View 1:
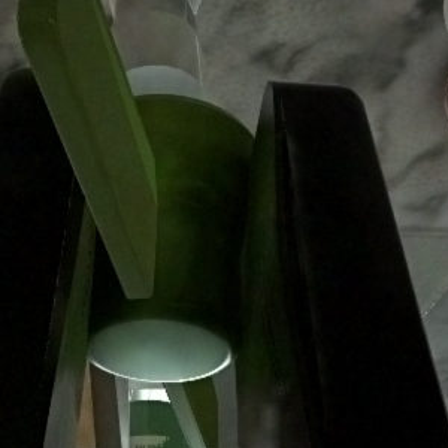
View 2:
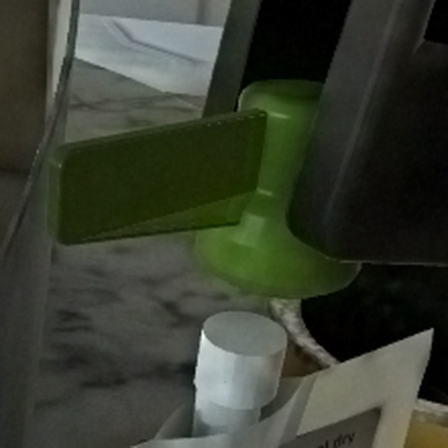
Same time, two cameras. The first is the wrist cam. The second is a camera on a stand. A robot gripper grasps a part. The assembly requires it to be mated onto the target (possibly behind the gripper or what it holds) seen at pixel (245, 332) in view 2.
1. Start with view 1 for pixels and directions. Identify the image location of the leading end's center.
(162, 146)
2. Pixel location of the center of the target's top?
(153, 99)
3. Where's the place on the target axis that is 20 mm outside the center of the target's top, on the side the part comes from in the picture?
(161, 279)
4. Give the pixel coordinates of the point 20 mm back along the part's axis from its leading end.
(154, 347)
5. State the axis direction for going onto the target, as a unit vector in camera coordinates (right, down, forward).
[-0.01, -0.81, 0.58]
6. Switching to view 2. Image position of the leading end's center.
(273, 274)
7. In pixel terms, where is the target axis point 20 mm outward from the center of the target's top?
(274, 170)
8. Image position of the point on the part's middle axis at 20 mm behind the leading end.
(304, 95)
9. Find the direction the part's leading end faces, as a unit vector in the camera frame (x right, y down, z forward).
[-0.05, 0.87, 0.49]
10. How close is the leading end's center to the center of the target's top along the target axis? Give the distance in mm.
7 mm
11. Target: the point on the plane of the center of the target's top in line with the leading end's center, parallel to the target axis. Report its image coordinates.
(262, 331)
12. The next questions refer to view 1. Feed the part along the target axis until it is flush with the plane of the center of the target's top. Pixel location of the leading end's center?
(159, 85)
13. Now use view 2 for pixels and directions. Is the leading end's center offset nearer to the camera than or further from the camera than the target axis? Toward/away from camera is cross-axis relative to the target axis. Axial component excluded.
Further
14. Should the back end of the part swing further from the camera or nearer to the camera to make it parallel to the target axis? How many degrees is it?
Nearer, 5°
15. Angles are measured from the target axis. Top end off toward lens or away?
away
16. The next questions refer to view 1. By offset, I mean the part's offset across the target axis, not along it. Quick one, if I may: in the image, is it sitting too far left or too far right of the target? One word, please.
right
